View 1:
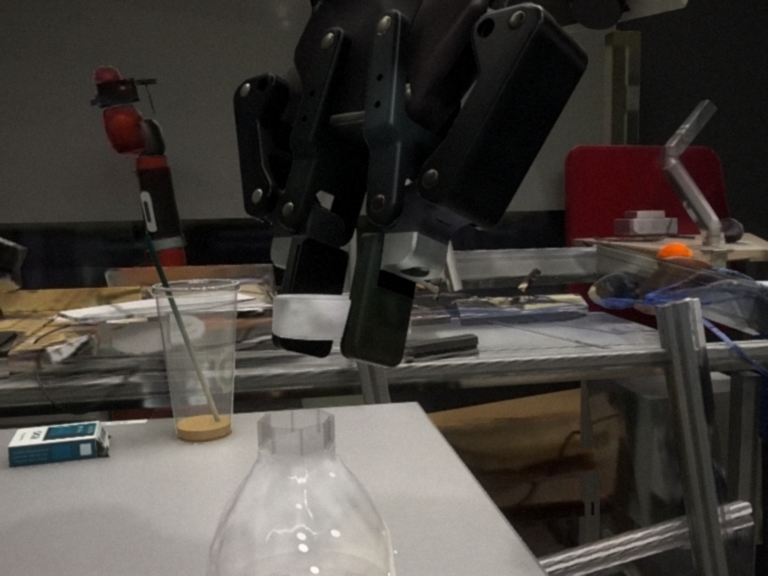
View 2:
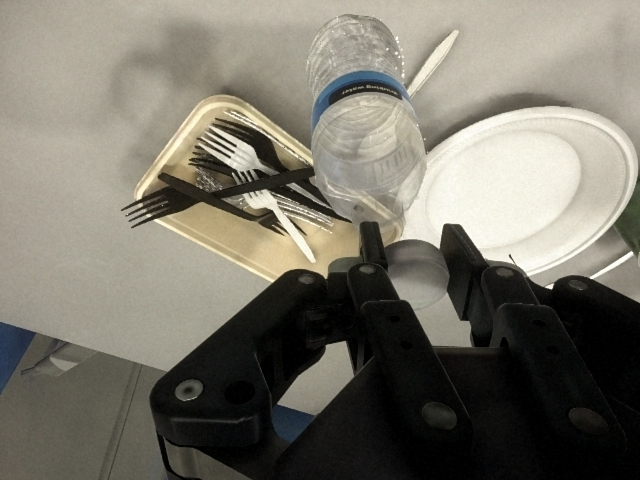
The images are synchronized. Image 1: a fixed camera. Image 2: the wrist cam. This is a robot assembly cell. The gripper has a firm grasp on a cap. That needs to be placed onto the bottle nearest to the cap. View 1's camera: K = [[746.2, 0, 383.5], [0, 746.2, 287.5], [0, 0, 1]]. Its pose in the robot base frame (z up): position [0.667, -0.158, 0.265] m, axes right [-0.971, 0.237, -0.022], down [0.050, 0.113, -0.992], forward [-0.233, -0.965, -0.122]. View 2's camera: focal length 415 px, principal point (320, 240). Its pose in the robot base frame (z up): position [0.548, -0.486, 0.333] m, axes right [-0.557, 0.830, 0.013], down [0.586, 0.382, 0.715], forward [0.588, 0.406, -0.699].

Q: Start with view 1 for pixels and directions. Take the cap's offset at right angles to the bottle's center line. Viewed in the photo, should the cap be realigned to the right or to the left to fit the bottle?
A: Left
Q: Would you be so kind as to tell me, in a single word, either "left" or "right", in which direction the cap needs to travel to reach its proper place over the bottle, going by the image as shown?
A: left
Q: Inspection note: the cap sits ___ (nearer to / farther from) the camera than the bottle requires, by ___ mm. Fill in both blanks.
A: Nearer to, 3 mm
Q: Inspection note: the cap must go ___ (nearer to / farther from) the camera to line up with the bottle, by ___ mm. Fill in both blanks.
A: Farther from, 3 mm
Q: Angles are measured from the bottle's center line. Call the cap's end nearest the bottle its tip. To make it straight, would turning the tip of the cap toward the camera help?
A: No
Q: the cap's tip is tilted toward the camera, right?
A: yes
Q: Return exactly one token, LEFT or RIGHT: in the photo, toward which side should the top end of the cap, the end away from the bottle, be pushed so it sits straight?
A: LEFT
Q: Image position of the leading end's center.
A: (320, 335)
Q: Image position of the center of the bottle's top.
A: (295, 418)
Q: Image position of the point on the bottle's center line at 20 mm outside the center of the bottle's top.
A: (293, 356)
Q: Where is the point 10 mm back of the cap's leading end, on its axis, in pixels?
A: (321, 303)
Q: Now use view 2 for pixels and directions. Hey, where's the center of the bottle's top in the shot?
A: (379, 228)
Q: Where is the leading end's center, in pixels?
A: (407, 265)
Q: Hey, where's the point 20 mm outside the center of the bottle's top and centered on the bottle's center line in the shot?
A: (384, 260)
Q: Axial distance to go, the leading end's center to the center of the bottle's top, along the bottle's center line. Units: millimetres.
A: 27 mm
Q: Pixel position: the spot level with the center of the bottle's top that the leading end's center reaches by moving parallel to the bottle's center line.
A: (397, 220)
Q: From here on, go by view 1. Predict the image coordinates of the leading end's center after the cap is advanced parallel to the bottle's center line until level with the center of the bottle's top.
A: (323, 419)
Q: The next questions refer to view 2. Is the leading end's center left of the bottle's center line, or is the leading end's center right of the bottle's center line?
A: right
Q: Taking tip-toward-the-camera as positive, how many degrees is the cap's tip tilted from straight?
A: -6 degrees
